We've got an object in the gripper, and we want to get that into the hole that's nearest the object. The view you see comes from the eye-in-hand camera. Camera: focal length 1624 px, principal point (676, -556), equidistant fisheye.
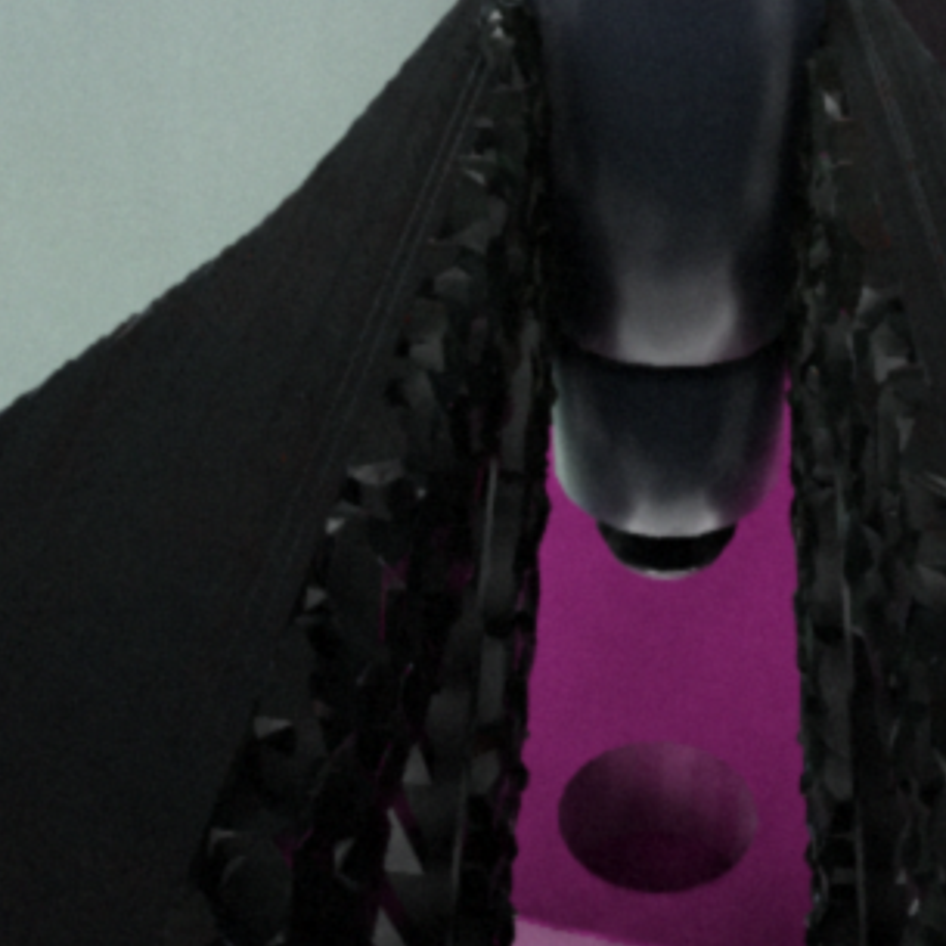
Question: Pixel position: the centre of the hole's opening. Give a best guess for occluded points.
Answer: (657, 815)
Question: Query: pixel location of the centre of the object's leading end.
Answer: (666, 539)
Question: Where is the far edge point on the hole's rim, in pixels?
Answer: (660, 740)
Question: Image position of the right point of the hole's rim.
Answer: (758, 817)
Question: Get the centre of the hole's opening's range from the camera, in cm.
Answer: 14.7 cm
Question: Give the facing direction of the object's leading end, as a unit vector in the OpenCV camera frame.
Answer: [-0.01, 0.99, 0.17]
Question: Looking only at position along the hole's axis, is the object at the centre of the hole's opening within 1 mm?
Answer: no
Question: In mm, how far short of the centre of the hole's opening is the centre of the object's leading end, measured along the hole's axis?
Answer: 35 mm
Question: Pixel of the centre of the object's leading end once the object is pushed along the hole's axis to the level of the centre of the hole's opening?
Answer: (656, 786)
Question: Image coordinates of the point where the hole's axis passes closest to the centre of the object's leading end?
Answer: (667, 571)
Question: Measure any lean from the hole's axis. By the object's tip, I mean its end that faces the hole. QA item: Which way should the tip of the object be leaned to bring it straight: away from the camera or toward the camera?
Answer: The tip should be leaned 1.7° away from the camera.
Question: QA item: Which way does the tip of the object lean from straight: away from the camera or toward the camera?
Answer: The tip leans 1.7° toward the camera.
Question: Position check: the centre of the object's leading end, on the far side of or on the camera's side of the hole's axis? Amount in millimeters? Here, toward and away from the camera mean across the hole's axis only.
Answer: 3 mm to the far side
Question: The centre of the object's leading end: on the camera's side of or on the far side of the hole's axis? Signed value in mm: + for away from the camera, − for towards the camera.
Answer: 3
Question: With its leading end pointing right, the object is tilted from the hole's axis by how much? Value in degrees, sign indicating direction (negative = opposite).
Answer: 0.8
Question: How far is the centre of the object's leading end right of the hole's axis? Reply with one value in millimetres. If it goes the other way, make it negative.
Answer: 0
